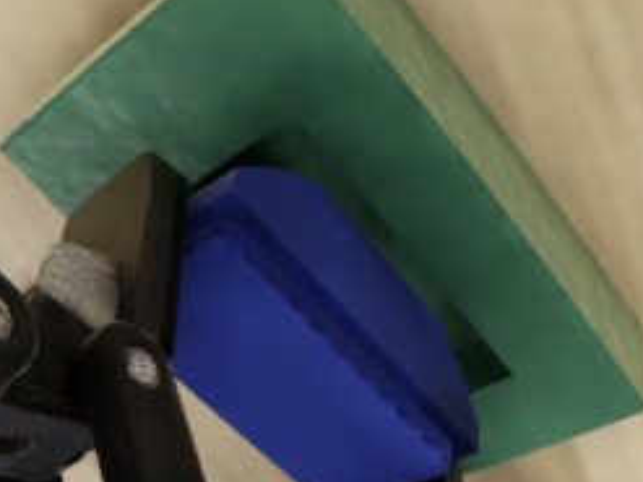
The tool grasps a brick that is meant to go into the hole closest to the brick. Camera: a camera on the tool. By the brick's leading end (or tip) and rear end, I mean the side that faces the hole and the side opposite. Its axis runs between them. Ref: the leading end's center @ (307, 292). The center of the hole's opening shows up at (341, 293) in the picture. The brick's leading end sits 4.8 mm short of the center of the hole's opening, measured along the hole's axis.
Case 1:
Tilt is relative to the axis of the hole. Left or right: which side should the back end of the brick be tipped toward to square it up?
Left

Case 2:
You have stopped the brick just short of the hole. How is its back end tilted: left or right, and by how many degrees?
Right, 5°

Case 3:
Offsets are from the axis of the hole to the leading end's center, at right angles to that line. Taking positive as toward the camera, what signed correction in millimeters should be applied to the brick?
-1.8 mm

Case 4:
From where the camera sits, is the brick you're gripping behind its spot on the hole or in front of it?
In front

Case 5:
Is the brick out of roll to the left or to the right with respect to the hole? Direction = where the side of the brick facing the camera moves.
Right

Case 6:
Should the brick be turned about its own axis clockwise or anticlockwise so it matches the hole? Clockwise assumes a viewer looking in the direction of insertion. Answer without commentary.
Anticlockwise

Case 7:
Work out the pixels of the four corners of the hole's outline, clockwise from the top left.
(159, 206), (294, 116), (514, 375), (377, 429)

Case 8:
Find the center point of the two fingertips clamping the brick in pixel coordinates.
(279, 305)

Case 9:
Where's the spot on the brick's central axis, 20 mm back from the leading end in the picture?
(289, 375)

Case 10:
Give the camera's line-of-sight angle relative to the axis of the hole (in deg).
42 degrees

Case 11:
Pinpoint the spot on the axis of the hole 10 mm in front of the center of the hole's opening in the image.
(329, 329)

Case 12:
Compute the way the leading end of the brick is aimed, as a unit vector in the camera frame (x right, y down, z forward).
[0.15, -0.65, 0.74]

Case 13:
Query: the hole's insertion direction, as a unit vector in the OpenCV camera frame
[0.23, -0.62, 0.75]

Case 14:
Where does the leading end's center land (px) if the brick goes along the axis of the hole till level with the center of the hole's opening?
(313, 275)

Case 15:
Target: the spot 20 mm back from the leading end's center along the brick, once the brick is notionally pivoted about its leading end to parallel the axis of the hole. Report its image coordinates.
(278, 372)

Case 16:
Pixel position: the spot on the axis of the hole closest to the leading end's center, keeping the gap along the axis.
(335, 310)
